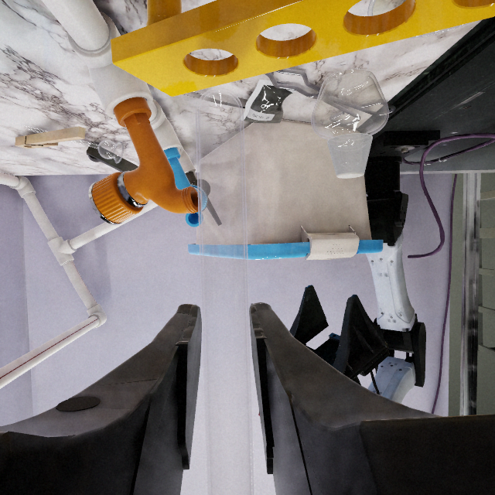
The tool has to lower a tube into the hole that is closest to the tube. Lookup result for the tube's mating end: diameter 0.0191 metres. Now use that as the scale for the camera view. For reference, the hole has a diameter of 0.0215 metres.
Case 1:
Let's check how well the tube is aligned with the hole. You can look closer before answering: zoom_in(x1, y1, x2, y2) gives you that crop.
zoom_in(90, 0, 320, 230)
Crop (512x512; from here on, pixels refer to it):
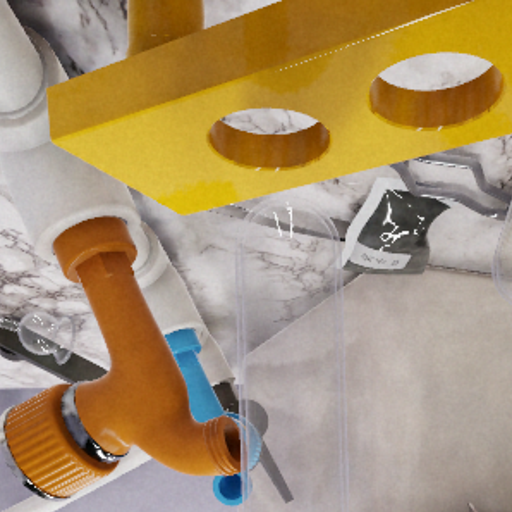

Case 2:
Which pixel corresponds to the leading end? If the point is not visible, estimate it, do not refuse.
x=286, y=200

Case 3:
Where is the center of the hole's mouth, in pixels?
x=269, y=141

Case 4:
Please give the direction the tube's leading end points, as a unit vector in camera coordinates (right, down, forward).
[-0.03, -1.00, -0.01]

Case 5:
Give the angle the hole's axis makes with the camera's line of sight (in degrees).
64

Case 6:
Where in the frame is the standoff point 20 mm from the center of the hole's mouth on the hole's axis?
x=273, y=252

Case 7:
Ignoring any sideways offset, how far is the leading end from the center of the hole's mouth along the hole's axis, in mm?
10.5 mm

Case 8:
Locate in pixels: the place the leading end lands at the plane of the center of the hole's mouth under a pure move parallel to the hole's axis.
x=285, y=142

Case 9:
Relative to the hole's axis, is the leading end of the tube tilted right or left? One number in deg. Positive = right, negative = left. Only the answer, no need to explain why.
0

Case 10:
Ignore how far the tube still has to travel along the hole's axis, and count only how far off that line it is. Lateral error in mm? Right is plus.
2.8 mm

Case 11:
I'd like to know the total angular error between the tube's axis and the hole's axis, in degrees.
1
